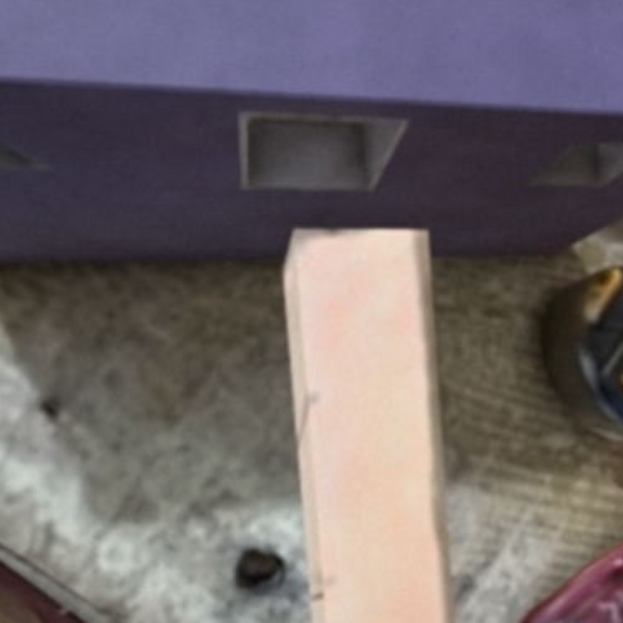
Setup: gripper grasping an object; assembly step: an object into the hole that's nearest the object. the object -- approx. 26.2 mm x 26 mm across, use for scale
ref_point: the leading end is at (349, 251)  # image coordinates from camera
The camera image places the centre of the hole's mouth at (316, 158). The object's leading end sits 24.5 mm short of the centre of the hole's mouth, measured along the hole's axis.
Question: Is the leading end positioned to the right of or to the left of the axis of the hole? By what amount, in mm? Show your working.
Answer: Leading end at (349, 251), hole at (316, 158)
Gap along the axis ≈ 24.5 mm
Pushed straight in, it lands at (339, 133)
Its miss has a component of 24.8 px to the right
Scale that way ≈ 4.54 px/mm
Offset = 24.8 / 4.54 = 5.5 mm
Answer: 5.5 mm right
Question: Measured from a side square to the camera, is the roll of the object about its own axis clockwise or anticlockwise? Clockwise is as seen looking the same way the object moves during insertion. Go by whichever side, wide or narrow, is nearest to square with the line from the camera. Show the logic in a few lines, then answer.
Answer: Across its leading end, its midline runs from (287, 251) to (406, 251)
Square to the camera, that would run from (288, 256) to (409, 247)
So it's rolled about 13° clockwise
Answer: Clockwise
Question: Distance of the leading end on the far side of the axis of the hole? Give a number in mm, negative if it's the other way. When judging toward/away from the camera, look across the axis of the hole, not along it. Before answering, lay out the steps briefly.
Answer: Leading end at (349, 251), hole at (316, 158)
Gap along the axis ≈ 24.5 mm
Pushed straight in, it lands at (339, 133)
Its miss has a component of 23.4 px nearer to the camera
Scale that way ≈ 2.32 px/mm
Offset = 23.4 / 2.32 = 10.1 mm
Answer: -10.1
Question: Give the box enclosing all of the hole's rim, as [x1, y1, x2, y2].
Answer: [246, 116, 401, 188]
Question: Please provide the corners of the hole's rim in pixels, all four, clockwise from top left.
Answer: (246, 116), (401, 123), (367, 188), (247, 186)
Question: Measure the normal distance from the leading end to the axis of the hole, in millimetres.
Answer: 11.5
